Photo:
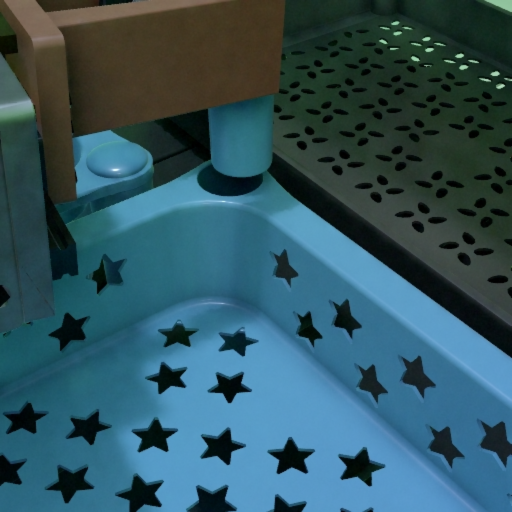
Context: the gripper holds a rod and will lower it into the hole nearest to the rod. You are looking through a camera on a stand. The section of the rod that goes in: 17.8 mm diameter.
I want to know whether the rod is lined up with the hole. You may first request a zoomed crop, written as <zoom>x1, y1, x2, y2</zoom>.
<zoom>180, 90, 320, 230</zoom>
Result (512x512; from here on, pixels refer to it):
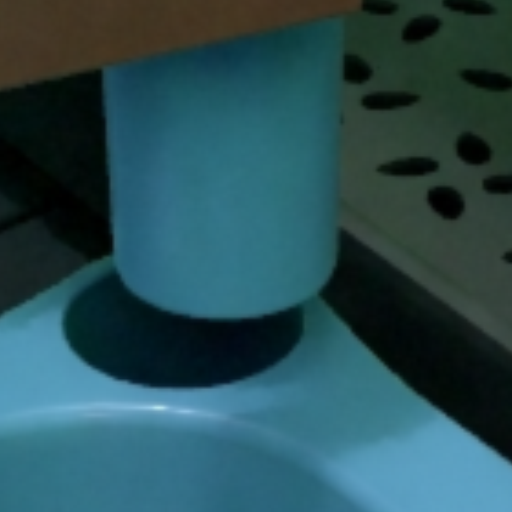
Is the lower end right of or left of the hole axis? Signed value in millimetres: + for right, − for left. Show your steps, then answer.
Lower end at (226, 269), hole at (183, 317)
Gap along the axis ≈ 5.7 mm
Pushed straight in, it lands at (227, 329)
Its miss has a component of 43.5 px right
Scale that way ≈ 12.44 px/mm
Offset = 43.5 / 12.44 = 3.5 mm
Answer: 3.5
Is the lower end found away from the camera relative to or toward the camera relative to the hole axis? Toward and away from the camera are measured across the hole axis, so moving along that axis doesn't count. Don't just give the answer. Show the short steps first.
Lower end at (226, 269), hole at (183, 317)
Gap along the axis ≈ 5.7 mm
Pushed straight in, it lands at (227, 329)
Its miss has a component of 12.6 px toward the camera
Scale that way ≈ 6.93 px/mm
Offset = 12.6 / 6.93 = 1.8 mm
Answer: toward
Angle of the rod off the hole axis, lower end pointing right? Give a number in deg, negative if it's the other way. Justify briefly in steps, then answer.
Lower end at (226, 269)
10 mm back along its center line: (224, 158)
If it were straight, that would be at (224, 159)
The difference has a component of 0.3 px left
At about 12.96 px/mm, that's 0.3 / 12.96 = 0.0 mm
Its top leans asin(0.0 / 10) = 0° that way
Answer: 0
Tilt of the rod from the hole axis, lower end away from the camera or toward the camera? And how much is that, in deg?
1° toward
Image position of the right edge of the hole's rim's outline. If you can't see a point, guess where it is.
(304, 315)
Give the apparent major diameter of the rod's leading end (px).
222
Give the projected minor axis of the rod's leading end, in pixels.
117
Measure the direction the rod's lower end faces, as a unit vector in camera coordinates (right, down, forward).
[0.01, 0.79, 0.61]
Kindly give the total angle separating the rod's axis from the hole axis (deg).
1
